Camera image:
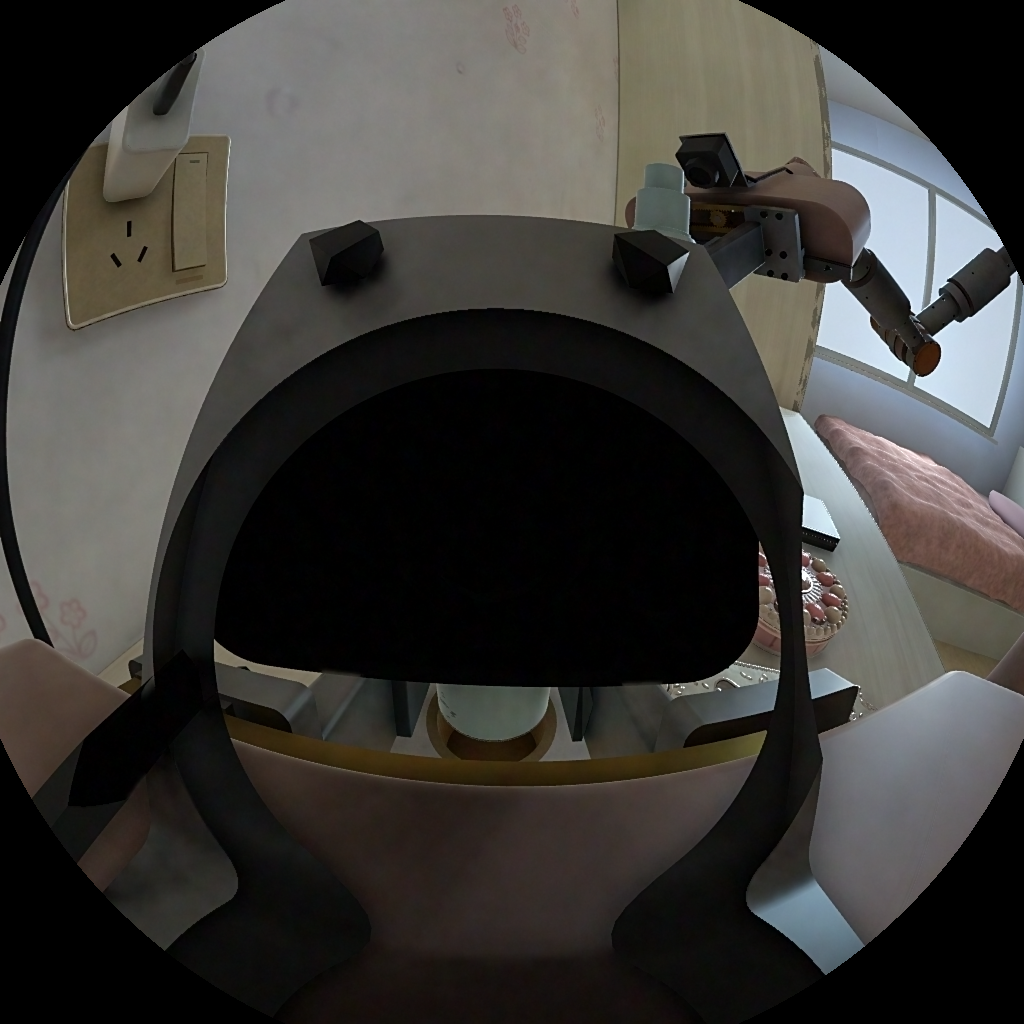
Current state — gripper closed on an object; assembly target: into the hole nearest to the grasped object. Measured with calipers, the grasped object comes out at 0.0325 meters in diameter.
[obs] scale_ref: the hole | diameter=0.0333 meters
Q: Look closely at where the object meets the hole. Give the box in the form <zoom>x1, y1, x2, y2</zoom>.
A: <zoom>420, 620, 620, 820</zoom>
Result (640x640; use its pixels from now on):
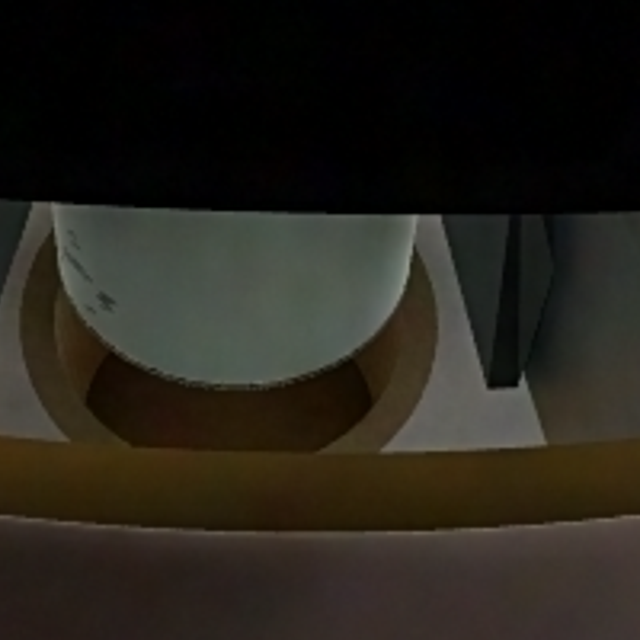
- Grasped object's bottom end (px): (233, 258)
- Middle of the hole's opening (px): (228, 314)
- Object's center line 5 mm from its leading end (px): (234, 223)
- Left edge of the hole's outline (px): (54, 308)
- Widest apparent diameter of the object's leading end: 349 px
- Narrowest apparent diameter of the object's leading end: 255 px
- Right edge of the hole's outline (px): (402, 311)
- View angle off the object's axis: 41°
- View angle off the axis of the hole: 27°
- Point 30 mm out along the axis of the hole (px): (228, 142)
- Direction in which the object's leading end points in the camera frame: [-0.04, 0.93, 0.36]
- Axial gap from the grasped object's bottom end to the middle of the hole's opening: 5.8 mm
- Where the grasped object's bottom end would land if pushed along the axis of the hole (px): (233, 286)
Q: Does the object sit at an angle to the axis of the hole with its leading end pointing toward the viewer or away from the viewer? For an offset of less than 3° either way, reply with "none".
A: Toward
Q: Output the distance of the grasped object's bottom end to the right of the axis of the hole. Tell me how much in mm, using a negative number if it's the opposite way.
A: 0.5
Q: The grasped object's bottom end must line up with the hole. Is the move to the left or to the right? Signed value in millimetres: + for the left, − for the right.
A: 0.5
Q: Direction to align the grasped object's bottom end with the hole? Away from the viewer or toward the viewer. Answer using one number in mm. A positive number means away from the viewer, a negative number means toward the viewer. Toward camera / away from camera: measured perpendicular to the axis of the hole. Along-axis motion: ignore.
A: -3.2
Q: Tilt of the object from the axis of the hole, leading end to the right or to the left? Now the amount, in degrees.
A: 1° left
